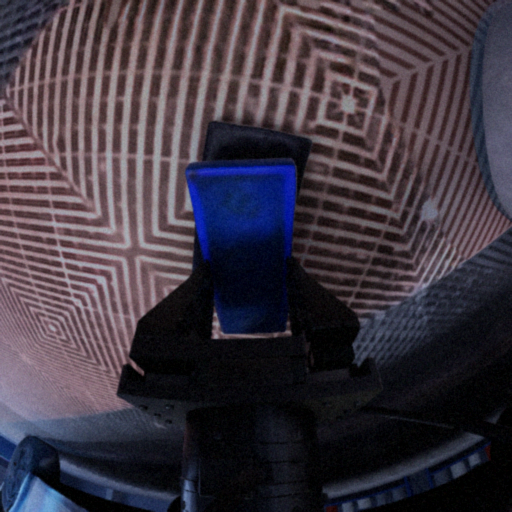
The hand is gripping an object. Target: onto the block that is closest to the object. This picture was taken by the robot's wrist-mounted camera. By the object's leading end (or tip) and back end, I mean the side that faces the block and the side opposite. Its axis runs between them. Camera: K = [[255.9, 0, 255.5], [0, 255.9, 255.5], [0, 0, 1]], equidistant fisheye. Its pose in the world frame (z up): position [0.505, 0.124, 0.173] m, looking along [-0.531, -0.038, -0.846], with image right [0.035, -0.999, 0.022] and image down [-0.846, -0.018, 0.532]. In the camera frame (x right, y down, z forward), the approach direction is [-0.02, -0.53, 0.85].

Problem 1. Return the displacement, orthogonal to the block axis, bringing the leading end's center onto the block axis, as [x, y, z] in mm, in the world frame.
[13.9, 5.7, 0.0]
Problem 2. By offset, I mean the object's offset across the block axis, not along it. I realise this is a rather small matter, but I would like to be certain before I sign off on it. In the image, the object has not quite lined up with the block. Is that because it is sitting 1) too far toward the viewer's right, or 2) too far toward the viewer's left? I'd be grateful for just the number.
1
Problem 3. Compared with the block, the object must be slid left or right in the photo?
Left
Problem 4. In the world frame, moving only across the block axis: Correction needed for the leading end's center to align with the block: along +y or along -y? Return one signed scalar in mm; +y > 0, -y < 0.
5.7
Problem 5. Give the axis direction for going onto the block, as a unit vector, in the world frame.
[0.00, 0.00, -1.00]
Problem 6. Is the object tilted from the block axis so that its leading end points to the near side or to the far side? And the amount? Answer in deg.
9 degrees to the near side
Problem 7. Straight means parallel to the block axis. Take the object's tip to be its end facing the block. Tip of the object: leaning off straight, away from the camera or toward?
Toward
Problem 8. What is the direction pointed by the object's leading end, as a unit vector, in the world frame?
[0.15, 0.00, -0.99]
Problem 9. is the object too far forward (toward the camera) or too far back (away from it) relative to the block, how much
too far back, 13.8 mm
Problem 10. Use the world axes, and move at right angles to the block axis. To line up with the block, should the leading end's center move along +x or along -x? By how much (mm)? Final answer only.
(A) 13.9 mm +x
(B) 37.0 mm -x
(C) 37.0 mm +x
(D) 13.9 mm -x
A
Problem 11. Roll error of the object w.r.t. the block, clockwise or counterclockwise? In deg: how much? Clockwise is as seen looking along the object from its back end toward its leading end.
14 degrees counterclockwise
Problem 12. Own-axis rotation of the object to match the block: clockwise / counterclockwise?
clockwise
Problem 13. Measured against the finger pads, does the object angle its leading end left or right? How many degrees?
0 degrees
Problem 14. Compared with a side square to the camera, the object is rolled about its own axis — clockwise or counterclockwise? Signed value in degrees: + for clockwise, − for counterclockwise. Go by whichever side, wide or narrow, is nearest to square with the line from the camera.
-4
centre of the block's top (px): (241, 234)
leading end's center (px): (248, 262)
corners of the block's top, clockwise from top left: (207, 120), (313, 140), (265, 314), (190, 304)
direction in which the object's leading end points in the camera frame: [-0.02, -0.65, 0.76]
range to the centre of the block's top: 17.6 cm
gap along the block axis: 13.0 mm
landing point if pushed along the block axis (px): (248, 252)
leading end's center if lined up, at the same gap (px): (240, 243)
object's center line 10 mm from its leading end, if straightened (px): (248, 270)
